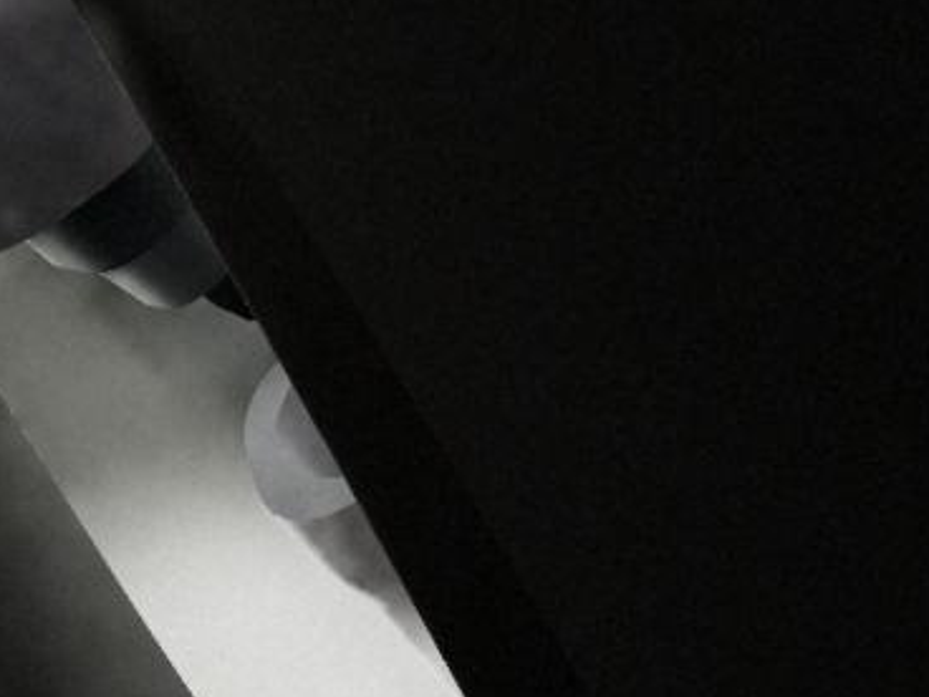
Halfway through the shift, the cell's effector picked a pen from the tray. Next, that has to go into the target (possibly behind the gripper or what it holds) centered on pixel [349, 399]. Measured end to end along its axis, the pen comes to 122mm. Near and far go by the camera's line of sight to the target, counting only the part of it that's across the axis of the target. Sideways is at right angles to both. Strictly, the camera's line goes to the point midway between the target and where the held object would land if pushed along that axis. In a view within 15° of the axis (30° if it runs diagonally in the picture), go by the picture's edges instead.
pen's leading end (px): (252, 316)
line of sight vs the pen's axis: 42°
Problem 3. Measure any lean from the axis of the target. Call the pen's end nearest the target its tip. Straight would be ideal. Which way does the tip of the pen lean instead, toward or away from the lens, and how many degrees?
Away from the lens, 15°
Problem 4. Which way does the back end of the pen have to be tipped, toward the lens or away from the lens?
Away from the lens
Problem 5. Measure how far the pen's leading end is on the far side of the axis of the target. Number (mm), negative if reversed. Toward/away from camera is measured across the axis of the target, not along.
-6.5
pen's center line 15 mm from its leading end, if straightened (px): (99, 134)
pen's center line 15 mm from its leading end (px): (113, 175)
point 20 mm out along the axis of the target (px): (174, 187)
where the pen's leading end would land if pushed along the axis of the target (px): (378, 468)
